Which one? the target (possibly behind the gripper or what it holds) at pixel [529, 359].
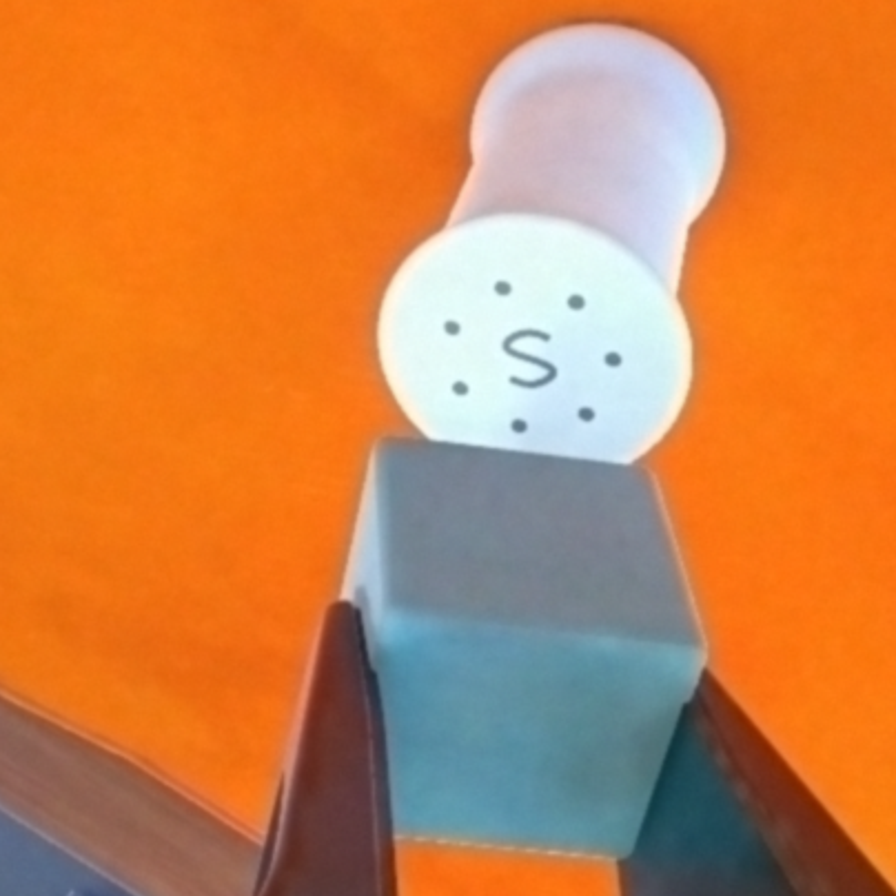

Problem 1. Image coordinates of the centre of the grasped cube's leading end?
(487, 551)
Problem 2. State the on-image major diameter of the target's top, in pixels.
318 px
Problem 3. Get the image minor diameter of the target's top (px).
264 px
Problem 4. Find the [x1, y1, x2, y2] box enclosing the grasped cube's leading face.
[329, 426, 657, 665]
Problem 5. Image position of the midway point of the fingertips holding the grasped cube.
(477, 636)
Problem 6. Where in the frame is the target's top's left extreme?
(377, 315)
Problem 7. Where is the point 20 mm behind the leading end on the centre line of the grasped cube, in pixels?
(512, 720)
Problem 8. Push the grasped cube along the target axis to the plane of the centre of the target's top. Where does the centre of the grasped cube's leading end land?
(521, 436)
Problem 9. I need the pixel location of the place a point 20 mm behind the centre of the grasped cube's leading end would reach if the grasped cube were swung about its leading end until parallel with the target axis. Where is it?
(441, 714)
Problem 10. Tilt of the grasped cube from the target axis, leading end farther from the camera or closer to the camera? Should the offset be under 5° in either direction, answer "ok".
ok
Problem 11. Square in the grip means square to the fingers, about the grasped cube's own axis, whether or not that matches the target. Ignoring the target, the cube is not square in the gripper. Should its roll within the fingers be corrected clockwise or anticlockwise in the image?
Anticlockwise
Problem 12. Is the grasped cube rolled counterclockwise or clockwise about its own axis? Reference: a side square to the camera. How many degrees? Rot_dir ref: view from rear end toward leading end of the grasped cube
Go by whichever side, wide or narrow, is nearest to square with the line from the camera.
Clockwise, 19°
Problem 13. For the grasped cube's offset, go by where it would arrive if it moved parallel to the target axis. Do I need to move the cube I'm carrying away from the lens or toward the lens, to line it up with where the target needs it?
I need to move it toward the lens.
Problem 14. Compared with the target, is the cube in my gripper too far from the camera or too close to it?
It's too far from the camera.
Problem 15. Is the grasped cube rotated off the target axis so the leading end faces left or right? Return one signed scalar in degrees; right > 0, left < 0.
-15
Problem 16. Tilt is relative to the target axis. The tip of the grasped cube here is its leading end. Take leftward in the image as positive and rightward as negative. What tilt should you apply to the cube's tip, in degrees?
-15°
